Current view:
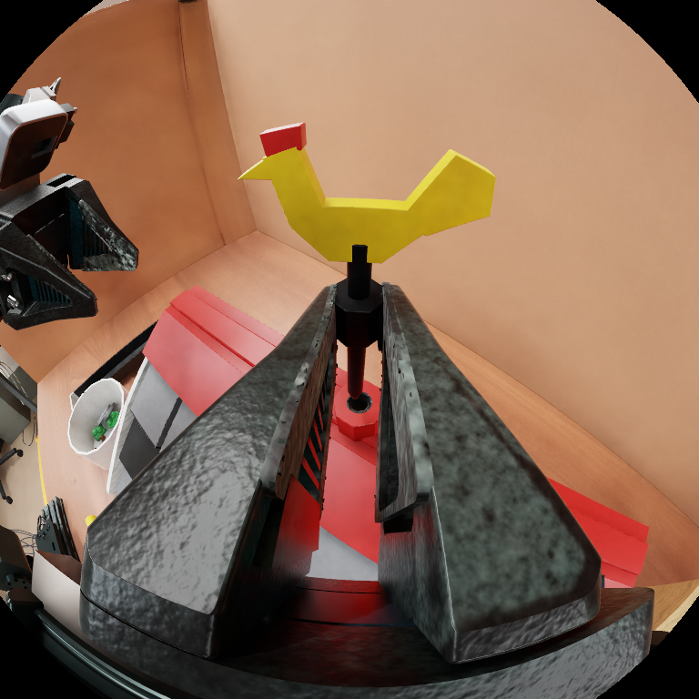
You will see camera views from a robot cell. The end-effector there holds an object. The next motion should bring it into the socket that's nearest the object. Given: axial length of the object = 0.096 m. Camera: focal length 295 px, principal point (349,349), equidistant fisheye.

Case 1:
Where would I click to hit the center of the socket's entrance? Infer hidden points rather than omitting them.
(359,402)
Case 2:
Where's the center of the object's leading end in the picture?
(354,396)
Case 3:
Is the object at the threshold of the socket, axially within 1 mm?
No
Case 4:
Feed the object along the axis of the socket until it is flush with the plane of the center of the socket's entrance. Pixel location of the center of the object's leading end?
(355,406)
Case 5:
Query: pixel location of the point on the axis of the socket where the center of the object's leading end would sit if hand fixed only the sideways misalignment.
(358,392)
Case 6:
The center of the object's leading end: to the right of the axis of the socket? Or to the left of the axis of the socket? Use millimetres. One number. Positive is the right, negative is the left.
-2
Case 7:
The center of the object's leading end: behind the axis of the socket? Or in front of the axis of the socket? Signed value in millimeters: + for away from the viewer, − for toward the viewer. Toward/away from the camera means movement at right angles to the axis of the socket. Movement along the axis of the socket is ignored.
-2
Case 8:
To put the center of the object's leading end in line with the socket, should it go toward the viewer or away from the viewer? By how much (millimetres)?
2 mm away
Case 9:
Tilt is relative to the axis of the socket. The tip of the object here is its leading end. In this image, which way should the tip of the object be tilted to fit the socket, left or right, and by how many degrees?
Right, 4 degrees
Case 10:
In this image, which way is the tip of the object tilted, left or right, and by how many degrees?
Left, 4 degrees
